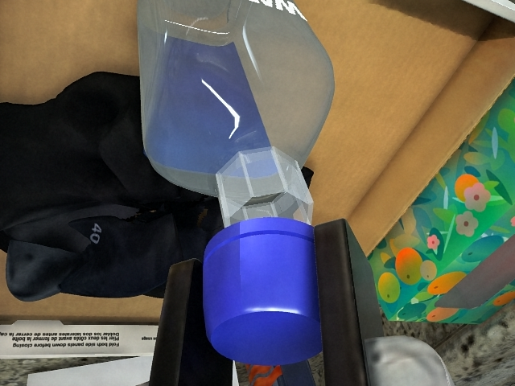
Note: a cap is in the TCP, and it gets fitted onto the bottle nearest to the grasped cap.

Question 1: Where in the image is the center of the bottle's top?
x=269, y=221
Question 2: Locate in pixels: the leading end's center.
x=268, y=256
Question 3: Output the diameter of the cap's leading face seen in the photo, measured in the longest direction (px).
129
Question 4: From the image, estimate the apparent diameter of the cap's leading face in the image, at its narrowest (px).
78
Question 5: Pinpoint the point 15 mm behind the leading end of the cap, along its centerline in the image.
x=269, y=312
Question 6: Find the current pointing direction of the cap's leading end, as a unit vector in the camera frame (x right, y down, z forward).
[0.00, -0.72, 0.69]
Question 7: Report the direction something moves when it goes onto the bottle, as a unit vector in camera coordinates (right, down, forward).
[-0.20, -0.69, 0.69]
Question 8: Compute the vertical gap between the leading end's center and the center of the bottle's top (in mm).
14.2
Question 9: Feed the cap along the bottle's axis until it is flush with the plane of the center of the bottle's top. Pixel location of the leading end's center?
x=257, y=214
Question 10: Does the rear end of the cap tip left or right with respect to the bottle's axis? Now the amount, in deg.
12° left
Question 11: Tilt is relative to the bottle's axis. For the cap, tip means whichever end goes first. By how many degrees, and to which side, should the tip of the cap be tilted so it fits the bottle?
12° to the left
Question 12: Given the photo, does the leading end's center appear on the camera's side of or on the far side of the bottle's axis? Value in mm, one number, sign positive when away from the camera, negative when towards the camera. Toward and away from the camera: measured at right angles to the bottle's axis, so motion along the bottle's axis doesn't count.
-4.4
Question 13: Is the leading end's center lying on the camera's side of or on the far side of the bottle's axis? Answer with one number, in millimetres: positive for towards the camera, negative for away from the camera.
4.4
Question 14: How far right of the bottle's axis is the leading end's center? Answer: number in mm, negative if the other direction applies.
-2.6
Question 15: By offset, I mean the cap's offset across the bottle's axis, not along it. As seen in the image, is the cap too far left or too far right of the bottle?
Too far left
